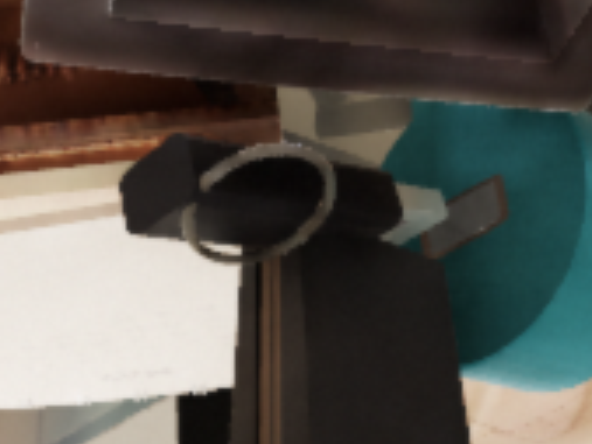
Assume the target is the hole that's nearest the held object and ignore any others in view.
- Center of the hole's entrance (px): [462, 218]
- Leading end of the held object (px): [414, 220]
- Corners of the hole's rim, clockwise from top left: [425, 217], [493, 179], [501, 219], [431, 257]
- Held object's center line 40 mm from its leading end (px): [201, 192]
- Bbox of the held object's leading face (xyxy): [380, 188, 449, 251]
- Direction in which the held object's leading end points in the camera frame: [0.73, 0.23, 0.64]
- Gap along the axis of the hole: 0.0122 m
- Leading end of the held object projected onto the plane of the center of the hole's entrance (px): [468, 241]
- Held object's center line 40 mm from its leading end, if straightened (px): [191, 133]
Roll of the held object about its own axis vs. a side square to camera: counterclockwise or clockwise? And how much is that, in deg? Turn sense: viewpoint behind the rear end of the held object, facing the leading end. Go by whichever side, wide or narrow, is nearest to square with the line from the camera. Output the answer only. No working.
Counterclockwise, 30.8°
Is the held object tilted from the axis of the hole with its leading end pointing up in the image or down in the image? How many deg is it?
Up, 8.7°
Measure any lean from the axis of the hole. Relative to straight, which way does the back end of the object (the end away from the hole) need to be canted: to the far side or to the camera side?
Far side
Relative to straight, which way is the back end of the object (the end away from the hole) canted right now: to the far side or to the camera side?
Camera side
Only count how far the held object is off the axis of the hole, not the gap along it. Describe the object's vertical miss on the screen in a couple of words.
Too far down
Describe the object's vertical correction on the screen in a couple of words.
Move it up
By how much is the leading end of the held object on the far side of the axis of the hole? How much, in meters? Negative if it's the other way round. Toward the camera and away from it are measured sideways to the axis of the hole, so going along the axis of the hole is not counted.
-0.0030
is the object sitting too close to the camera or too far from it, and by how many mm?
too close to the camera, 3.0 mm
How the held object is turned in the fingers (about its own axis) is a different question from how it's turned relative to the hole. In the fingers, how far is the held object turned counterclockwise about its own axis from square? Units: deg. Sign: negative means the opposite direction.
-0.8
